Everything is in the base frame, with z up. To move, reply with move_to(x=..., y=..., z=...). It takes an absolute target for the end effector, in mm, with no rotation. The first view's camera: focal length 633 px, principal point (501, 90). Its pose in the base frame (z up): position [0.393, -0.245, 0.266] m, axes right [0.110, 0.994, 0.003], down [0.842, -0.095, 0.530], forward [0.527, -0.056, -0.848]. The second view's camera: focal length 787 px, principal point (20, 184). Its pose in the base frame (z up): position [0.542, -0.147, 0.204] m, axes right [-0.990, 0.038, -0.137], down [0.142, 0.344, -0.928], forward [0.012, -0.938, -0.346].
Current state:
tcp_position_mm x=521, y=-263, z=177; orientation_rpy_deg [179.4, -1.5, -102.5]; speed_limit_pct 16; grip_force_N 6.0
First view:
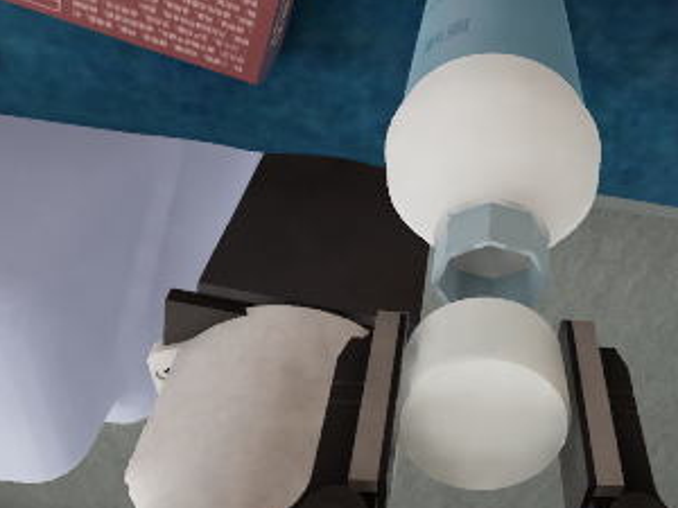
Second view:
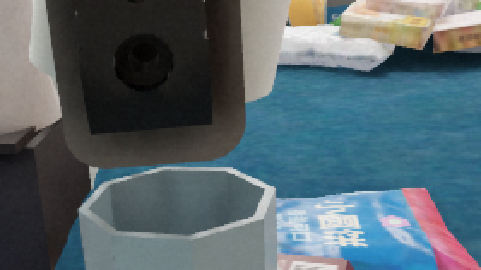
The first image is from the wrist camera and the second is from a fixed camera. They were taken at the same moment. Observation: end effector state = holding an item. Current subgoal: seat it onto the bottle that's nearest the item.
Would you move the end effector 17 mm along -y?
move_to(x=521, y=-280, z=177)
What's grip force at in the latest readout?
6.0 N
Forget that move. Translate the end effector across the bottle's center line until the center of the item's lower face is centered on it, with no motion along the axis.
move_to(x=519, y=-261, z=177)
